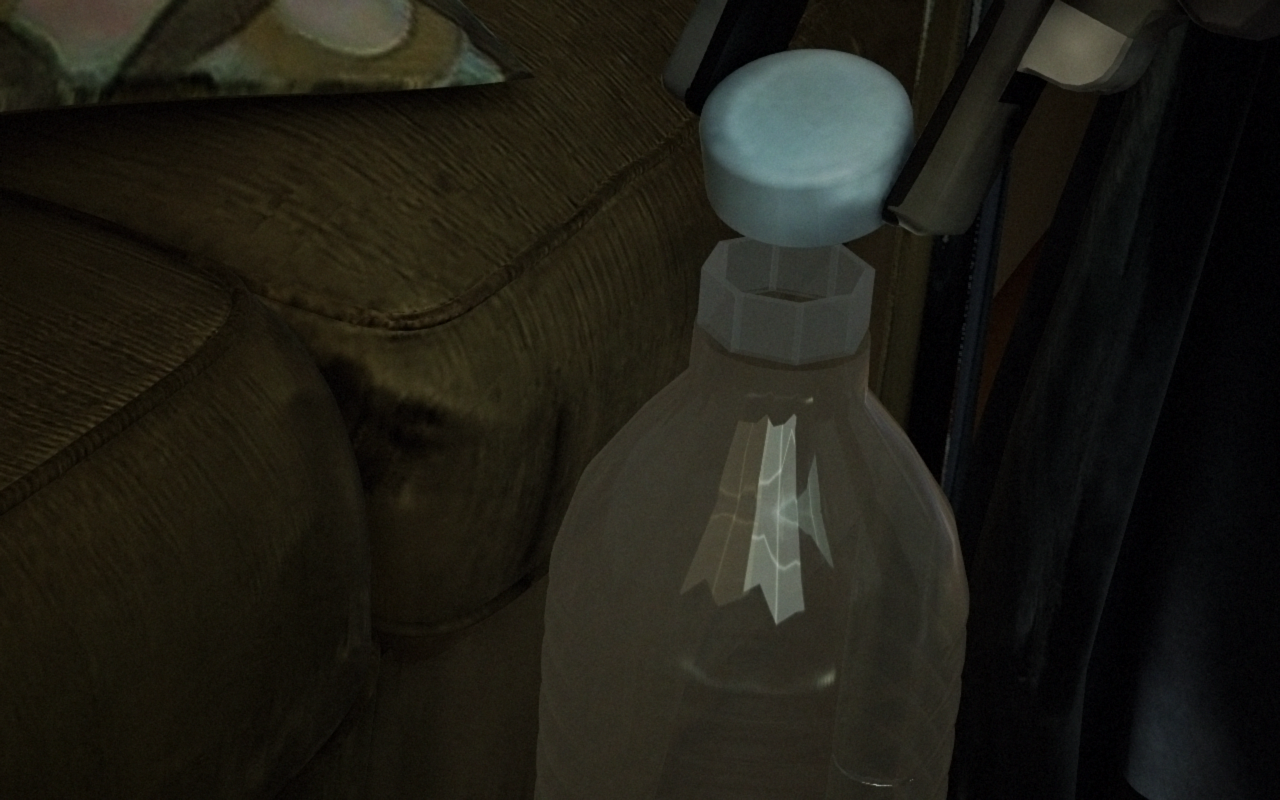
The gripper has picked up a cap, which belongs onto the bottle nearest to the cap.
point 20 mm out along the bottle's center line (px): (803, 136)
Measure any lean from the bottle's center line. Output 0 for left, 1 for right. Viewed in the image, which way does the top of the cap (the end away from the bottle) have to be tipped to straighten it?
1
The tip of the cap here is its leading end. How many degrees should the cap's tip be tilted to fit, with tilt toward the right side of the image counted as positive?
-9°
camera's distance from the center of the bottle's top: 39.2 cm
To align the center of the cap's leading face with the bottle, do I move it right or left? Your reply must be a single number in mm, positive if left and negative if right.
2
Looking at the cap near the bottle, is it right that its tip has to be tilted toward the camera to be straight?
Yes
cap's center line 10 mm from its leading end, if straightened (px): (817, 115)
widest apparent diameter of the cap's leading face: 210 px
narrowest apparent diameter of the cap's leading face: 136 px
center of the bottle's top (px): (789, 267)
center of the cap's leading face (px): (810, 180)
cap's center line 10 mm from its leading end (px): (805, 125)
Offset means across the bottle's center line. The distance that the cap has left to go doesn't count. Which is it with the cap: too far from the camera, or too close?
Too far from the camera, 12 mm.
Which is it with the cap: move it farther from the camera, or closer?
Move it closer to the camera, 12 mm.
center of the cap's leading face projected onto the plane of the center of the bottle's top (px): (804, 234)
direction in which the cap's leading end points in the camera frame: [0.11, 0.71, 0.70]
